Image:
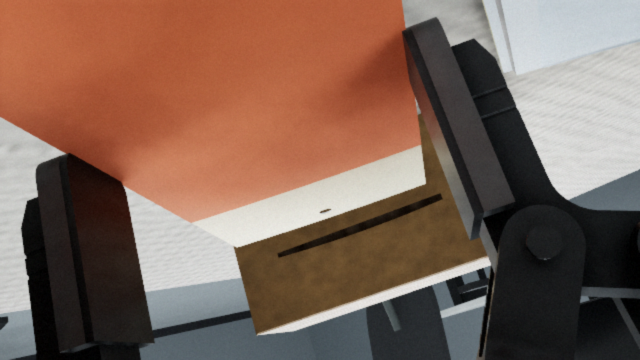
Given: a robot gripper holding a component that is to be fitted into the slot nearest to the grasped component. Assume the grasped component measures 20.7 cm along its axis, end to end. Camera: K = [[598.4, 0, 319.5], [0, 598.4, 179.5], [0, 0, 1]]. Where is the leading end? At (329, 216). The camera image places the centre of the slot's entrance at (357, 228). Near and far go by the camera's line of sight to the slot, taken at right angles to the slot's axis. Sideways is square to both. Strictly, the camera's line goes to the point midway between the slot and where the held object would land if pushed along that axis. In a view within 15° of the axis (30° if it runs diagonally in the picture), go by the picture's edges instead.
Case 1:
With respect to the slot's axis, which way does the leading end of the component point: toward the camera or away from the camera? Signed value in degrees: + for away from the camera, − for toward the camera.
3
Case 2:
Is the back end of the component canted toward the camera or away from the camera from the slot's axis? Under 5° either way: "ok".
ok
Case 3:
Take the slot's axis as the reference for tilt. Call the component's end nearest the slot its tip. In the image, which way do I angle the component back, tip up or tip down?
Tip up
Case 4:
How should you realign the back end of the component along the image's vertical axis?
Tilt it down
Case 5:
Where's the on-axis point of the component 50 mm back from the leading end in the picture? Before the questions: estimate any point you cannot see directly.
(292, 170)
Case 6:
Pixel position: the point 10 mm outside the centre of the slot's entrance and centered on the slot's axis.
(350, 225)
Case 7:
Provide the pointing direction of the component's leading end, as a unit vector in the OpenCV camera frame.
[0.21, 0.29, 0.93]
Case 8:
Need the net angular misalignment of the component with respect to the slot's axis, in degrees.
8°
